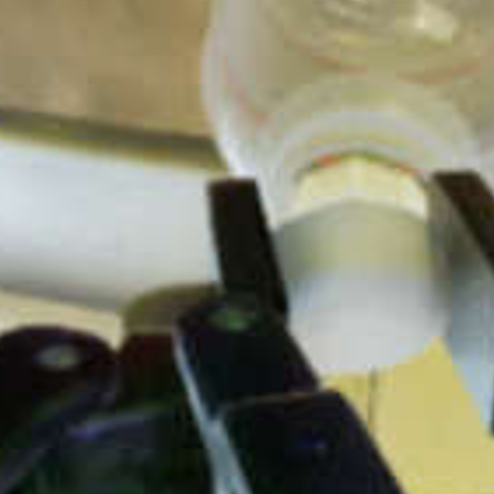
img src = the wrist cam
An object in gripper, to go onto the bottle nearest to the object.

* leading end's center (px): (345, 264)
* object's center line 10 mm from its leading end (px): (355, 322)
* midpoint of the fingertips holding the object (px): (340, 238)
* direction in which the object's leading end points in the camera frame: [-0.09, -0.69, 0.72]
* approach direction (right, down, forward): [0.15, -0.53, 0.83]
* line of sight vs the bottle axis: 41.5°
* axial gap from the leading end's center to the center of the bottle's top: 7.3 mm
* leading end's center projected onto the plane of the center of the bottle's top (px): (350, 231)
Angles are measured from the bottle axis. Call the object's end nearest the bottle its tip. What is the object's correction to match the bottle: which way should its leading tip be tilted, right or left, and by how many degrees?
Right, 14.2 degrees
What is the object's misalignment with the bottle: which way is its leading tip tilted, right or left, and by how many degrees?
Left, 14.2 degrees
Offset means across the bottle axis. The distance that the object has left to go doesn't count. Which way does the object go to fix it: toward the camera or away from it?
Away from the camera, 3.3 mm.
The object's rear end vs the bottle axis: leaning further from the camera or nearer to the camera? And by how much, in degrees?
10.6° further
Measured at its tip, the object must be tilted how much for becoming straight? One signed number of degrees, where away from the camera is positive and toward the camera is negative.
+10.6°
